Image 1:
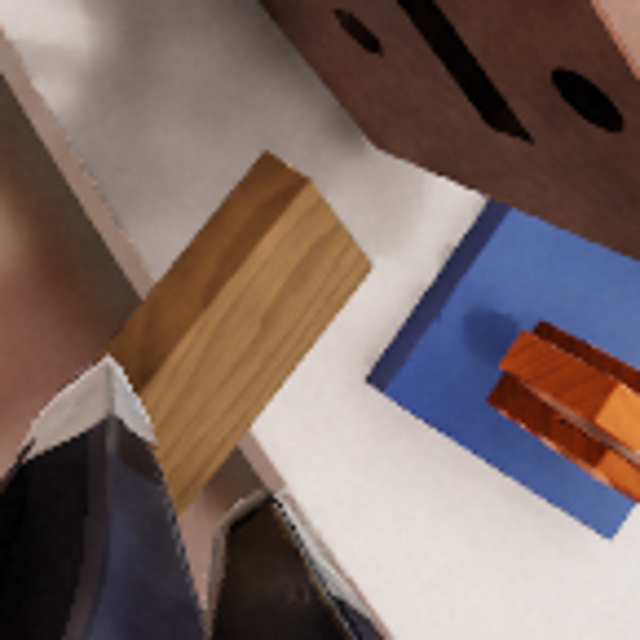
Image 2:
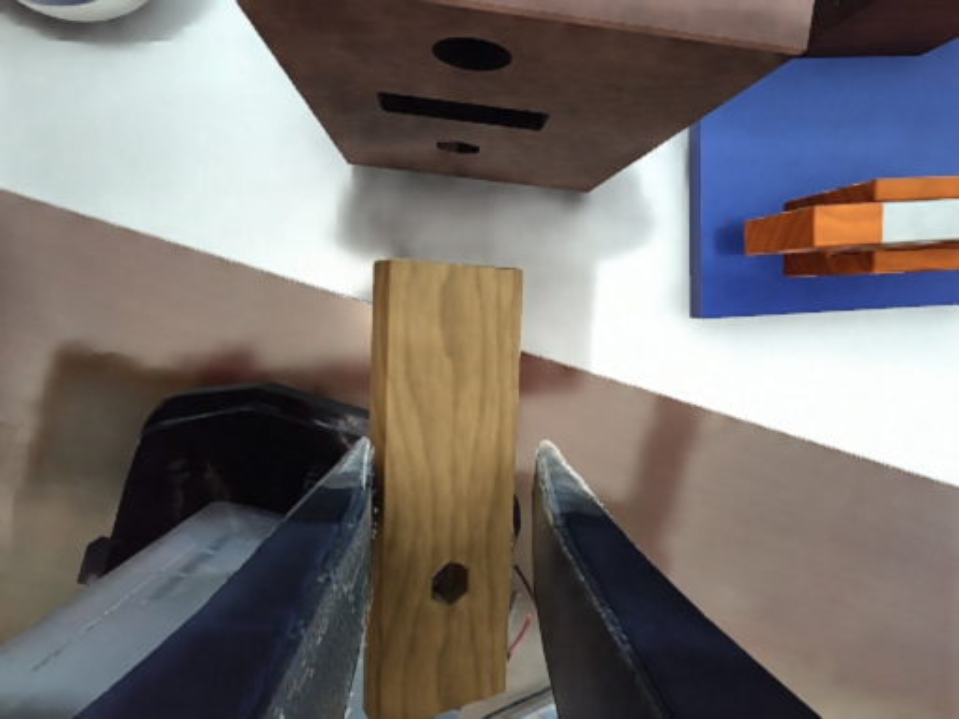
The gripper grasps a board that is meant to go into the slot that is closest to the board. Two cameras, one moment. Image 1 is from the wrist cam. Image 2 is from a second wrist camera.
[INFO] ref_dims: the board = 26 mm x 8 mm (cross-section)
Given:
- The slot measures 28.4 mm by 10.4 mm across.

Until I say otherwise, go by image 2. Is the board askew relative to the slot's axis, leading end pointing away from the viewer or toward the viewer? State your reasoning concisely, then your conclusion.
If it were straight, the board would be seen about 87° from end-on
It's seen about 85° from end-on
Its back end leans 87 - 85 = 2° toward the viewer, so its leading end points away from the viewer
So: away

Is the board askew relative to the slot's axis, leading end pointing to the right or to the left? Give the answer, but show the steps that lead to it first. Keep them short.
Leading end at [451, 264]
50 mm back along its center line: [441, 543]
If it were straight, that would be at [424, 538]
The difference has a component of 17.2 px to the right
At about 5.49 px/mm, that's 17.2 / 5.49 = 3.1 mm
Its back end leans asin(3.1 / 50) = 4° that way, so its leading end points to the left
So: left

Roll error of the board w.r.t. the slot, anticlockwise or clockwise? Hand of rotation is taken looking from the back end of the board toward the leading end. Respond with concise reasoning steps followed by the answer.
Across its leading end, its midline runs from [380, 258] to [513, 270]
Matched to the slot, that would run from [376, 261] to [524, 268]
So it's rolled about 26° clockwise
So: clockwise

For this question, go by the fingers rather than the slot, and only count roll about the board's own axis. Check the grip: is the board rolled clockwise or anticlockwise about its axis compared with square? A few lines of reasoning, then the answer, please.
Across its leading end, its midline runs from [380, 258] to [513, 270]
Square in the fingers, that would run from [376, 261] to [524, 268]
So it's rolled about 27° clockwise
So: clockwise
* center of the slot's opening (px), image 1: [459, 62]
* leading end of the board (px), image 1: [323, 210]
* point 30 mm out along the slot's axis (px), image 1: [299, 234]
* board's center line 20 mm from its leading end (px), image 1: [222, 338]
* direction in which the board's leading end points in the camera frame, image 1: [0.59, -0.75, 0.29]
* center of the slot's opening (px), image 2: [463, 112]
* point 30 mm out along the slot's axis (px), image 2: [446, 289]
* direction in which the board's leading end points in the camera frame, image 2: [0.04, -1.00, -0.07]
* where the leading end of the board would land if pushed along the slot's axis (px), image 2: [465, 113]
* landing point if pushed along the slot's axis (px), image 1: [459, 64]
